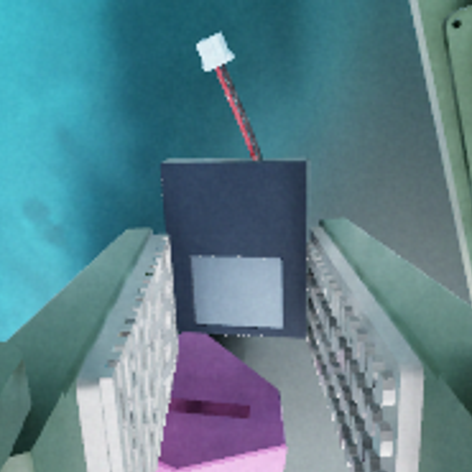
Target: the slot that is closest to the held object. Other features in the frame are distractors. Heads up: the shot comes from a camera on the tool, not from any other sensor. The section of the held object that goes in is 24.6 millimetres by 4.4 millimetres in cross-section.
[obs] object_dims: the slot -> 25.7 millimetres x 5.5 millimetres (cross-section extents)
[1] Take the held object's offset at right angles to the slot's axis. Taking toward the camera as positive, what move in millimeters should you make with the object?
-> -1.9 mm

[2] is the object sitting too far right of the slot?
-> yes

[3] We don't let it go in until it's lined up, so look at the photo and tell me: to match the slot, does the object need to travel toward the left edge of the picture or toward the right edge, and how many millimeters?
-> Toward the left edge, 9.1 mm

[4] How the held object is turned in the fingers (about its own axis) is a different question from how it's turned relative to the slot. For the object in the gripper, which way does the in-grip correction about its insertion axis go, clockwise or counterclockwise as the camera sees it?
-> counterclockwise

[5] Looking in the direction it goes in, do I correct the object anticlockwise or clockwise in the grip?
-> anticlockwise

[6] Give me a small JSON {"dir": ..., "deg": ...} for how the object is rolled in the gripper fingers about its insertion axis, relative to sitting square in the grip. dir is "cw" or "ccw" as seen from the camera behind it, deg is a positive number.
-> {"dir": "cw", "deg": 14.7}

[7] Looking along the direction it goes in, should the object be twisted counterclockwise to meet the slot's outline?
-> Yes.

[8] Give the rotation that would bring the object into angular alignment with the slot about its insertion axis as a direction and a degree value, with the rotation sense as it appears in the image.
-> anticlockwise 13.8 deg

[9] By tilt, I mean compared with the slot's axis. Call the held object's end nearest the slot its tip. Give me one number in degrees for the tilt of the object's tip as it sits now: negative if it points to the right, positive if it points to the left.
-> -8.5°

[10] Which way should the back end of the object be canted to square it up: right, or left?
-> It should be canted right.
